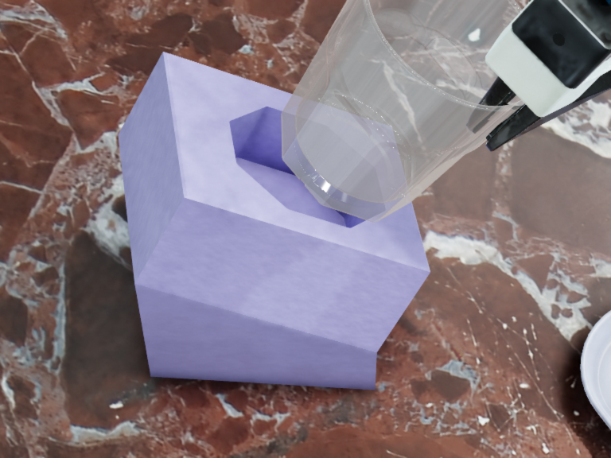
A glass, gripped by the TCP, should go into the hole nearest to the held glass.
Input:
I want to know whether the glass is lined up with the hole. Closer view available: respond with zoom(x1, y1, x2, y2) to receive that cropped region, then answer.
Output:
zoom(180, 0, 550, 370)
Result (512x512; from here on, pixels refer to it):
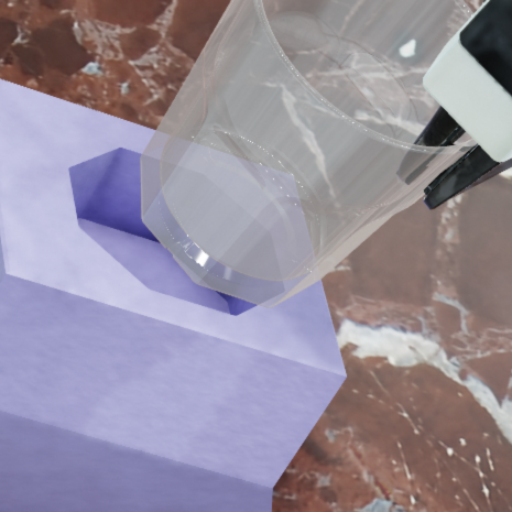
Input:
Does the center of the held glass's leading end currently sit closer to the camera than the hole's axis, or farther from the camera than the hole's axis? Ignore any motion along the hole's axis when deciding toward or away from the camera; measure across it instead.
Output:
Farther
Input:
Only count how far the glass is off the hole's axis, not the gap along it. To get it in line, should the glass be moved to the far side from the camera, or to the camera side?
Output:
To the camera side, 7.0 mm.
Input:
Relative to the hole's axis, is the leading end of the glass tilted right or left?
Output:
Left
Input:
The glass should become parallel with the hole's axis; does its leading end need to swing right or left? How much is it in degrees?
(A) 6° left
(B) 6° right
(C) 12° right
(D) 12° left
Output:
B
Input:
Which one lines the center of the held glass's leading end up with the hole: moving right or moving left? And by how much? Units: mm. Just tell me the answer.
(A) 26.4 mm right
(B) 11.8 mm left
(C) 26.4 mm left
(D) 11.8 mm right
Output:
B
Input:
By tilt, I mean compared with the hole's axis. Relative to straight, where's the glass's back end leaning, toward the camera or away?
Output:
It's leaning toward the camera.
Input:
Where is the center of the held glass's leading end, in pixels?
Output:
(227, 221)
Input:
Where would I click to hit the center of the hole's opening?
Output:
(177, 229)
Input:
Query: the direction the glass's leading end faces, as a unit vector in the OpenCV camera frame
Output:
[-0.47, 0.57, 0.67]
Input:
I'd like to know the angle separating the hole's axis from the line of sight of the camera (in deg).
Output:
60°
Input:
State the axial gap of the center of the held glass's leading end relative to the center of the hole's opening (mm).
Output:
7.6 mm
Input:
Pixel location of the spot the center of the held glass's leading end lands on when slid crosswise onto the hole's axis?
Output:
(188, 211)
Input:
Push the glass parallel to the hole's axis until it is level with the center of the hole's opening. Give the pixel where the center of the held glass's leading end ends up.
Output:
(216, 240)
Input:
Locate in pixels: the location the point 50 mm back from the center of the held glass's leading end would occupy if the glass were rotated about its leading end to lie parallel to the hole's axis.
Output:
(304, 96)
